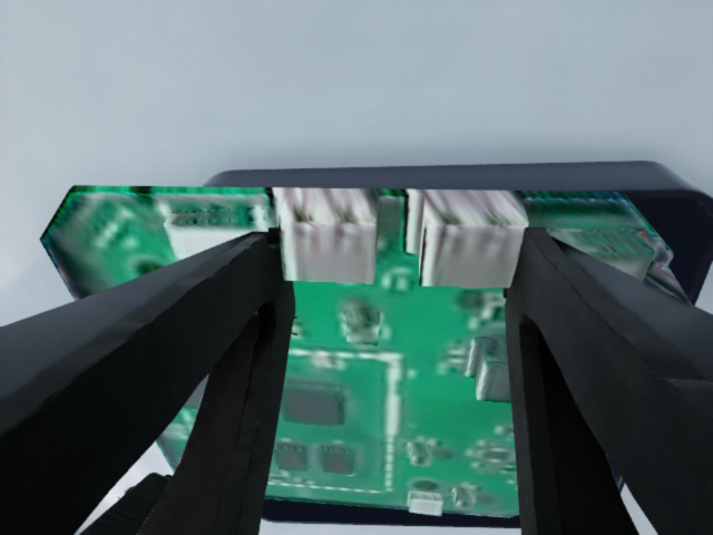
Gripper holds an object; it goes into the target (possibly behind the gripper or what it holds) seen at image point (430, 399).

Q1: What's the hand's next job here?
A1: Swing the object's tail end 3° to the right and 9° nearer to the camera, pivoting on its leading end. Move the object 18.6 mm to the right and 13.7 mm further from the camera. Then guide it straight in.
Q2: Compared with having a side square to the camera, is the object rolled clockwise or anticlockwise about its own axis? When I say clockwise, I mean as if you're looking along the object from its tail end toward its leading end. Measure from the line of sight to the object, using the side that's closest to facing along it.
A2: Anticlockwise
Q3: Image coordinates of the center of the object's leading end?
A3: [350, 393]
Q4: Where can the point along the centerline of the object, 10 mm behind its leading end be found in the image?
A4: [344, 434]
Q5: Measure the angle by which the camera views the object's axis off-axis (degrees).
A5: 55°
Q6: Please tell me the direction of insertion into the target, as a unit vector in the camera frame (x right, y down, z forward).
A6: [0.05, -0.52, 0.85]
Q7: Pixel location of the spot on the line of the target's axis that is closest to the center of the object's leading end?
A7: [434, 435]
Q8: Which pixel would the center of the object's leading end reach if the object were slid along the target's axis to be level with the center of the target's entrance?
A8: [352, 359]
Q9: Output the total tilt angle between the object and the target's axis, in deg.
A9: 9°
